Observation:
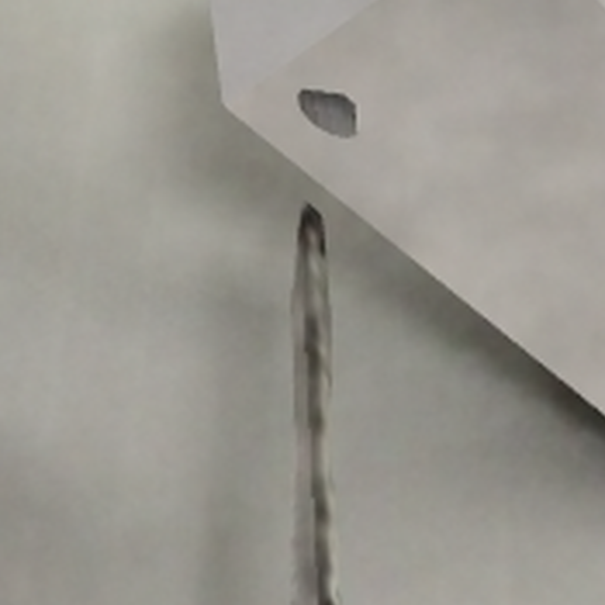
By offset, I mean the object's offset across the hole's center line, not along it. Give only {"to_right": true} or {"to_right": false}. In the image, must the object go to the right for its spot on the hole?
{"to_right": true}

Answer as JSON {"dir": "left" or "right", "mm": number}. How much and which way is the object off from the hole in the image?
{"dir": "left", "mm": 3.3}

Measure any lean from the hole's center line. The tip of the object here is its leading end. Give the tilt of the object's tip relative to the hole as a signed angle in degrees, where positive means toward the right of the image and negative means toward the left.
+5°

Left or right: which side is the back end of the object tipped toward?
Left

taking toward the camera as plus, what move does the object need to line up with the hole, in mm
+11.4 mm

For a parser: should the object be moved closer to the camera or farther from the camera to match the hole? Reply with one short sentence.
It should be moved closer to the camera.

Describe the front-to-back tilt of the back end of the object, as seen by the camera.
Leaning toward the camera

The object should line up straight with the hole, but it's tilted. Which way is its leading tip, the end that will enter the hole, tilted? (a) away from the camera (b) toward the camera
a
